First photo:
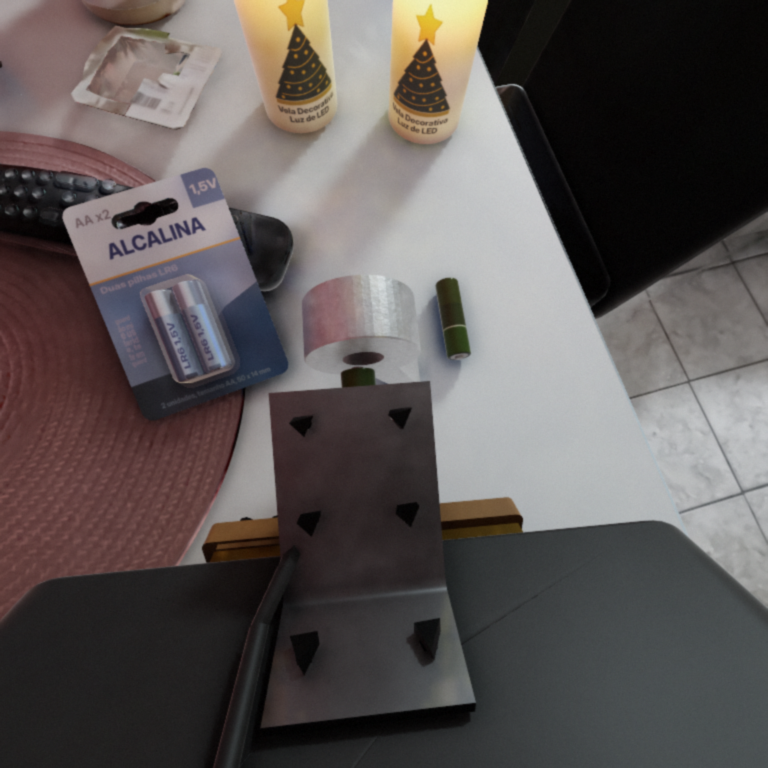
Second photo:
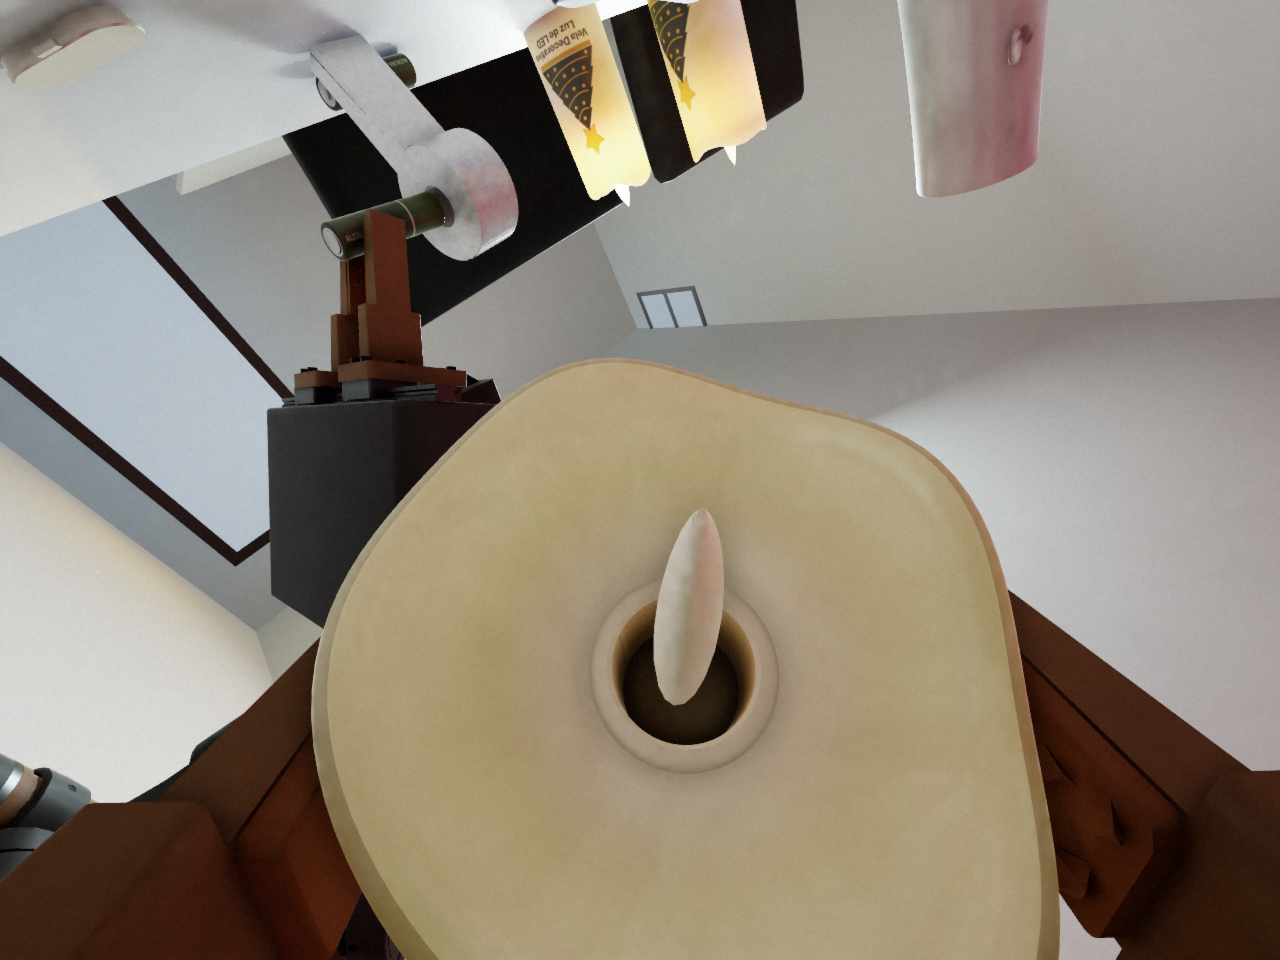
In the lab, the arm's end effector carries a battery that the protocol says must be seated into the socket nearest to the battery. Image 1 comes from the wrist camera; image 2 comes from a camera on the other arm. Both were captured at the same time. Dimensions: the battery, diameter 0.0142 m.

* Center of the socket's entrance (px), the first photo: (363, 358)
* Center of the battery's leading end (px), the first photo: (357, 367)
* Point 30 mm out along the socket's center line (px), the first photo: (369, 430)
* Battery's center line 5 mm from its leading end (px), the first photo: (358, 379)
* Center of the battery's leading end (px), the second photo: (436, 208)
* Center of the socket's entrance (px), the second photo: (439, 207)
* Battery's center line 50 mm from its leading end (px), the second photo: (332, 242)
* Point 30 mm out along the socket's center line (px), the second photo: (386, 233)
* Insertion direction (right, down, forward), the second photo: [0.51, -0.66, 0.55]
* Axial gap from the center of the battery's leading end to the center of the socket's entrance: 3.5 mm
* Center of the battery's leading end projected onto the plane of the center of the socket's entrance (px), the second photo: (442, 205)
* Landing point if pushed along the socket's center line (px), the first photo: (356, 359)
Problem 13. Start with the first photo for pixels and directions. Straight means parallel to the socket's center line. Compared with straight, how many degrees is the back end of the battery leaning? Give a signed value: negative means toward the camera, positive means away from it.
+5.6°
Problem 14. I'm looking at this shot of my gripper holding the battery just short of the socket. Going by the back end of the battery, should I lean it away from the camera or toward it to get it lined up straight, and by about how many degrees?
Toward the camera, 5.6°
